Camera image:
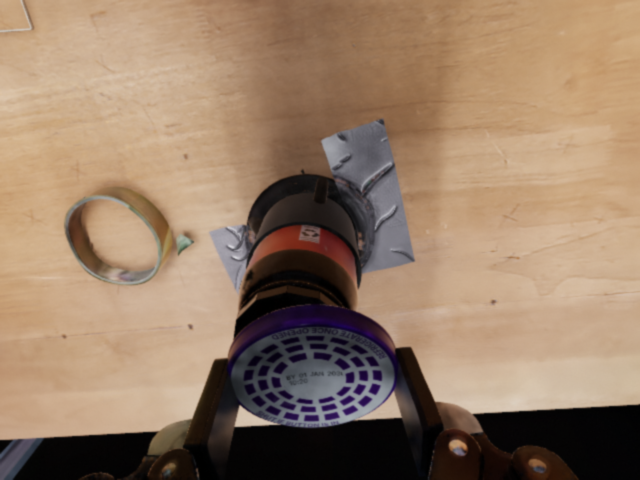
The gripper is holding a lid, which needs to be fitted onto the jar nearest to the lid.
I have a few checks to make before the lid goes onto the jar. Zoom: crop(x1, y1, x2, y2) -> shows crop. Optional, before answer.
crop(130, 130, 480, 480)
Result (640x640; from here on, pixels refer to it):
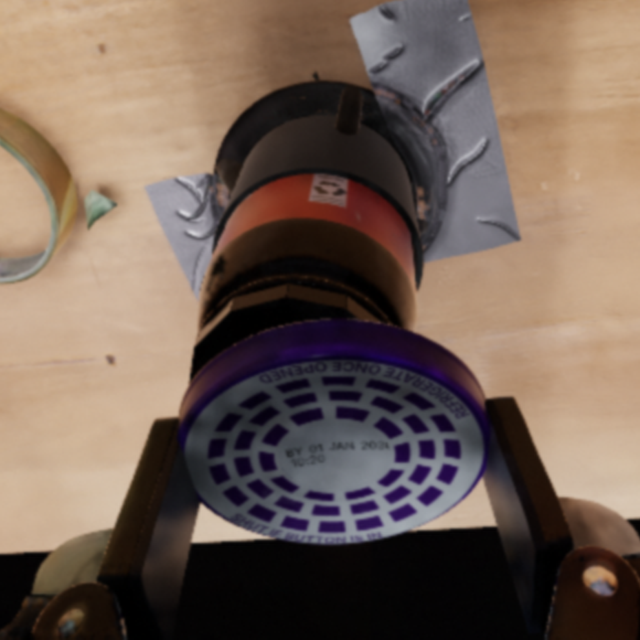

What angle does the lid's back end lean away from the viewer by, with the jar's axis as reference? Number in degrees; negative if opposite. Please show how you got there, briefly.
If it were straight, the lid would be seen about 45° from end-on
It's seen about 54° from end-on
Its back end leans 54 - 45 = 9° away from the viewer, so its leading end points toward the viewer
Final answer: +9

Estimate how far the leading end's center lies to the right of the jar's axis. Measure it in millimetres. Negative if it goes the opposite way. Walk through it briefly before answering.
Leading end at (334, 428), jar at (295, 389)
Gap along the axis ≈ 31.1 mm
Pushed straight on, it lands at (340, 340)
Its miss has a component of 38.6 px to the right
Scale that way ≈ 3.69 px/mm
Offset = 38.6 / 3.69 = 10.5 mm
Final answer: +10.5

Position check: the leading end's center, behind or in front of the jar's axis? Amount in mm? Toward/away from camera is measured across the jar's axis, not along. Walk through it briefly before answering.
Leading end at (334, 428), jar at (295, 389)
Gap along the axis ≈ 31.1 mm
Pushed straight on, it lands at (340, 340)
Its miss has a component of 53.7 px toward the viewer
Scale that way ≈ 2.94 px/mm
Offset = 53.7 / 2.94 = 18.3 mm
Final answer: In front, 18.3 mm

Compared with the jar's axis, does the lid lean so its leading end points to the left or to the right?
Left

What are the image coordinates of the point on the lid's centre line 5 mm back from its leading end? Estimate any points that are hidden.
(334, 448)

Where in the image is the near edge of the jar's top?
(304, 298)

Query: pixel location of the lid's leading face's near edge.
(353, 317)

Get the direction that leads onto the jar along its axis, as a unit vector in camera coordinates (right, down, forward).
[0.03, -0.42, 0.91]

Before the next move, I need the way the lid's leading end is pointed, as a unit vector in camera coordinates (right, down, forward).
[-0.03, -0.56, 0.83]

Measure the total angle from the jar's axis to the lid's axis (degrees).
10°
